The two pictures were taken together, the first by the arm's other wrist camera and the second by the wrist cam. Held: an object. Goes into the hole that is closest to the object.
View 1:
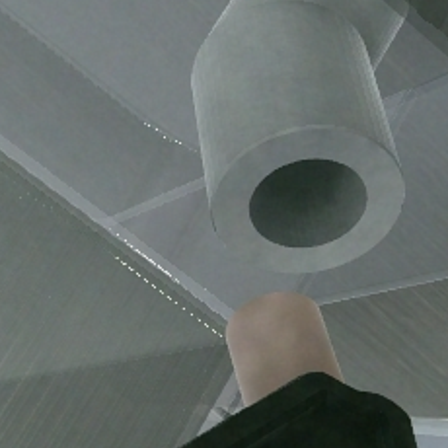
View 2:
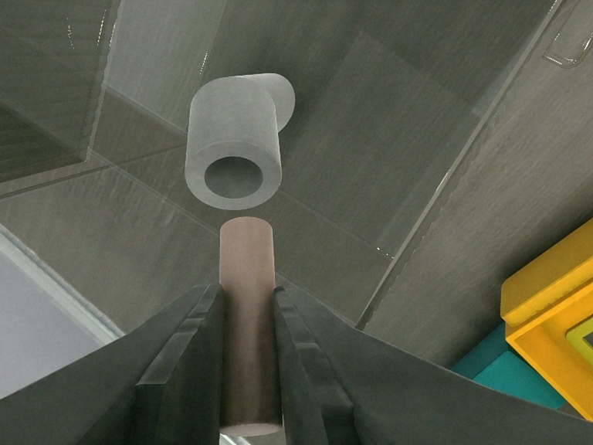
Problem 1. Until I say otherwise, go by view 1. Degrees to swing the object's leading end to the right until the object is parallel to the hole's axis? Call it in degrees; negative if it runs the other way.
6
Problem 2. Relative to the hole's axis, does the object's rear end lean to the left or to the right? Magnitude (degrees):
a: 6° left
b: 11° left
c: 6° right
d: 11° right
c
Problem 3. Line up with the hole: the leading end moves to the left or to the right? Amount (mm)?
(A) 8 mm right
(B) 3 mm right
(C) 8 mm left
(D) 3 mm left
A
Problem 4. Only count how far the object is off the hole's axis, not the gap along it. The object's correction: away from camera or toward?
Away from the camera.
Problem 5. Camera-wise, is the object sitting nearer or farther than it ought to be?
nearer
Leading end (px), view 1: (272, 325)
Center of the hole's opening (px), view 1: (308, 204)
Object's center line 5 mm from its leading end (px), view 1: (282, 355)
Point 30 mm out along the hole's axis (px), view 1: (342, 361)
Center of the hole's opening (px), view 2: (233, 178)
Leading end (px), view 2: (246, 231)
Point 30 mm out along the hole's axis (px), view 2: (234, 262)
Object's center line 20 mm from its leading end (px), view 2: (247, 309)
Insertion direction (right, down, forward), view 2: [-0.09, -0.76, 0.64]
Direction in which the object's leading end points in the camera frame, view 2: [-0.07, -0.83, 0.56]
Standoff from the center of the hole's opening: 29 mm
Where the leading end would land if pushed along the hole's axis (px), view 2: (244, 151)
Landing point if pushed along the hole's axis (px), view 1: (246, 175)
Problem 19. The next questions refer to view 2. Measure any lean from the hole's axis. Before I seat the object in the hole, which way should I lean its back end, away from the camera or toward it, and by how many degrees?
Toward the camera, by 6 degrees.
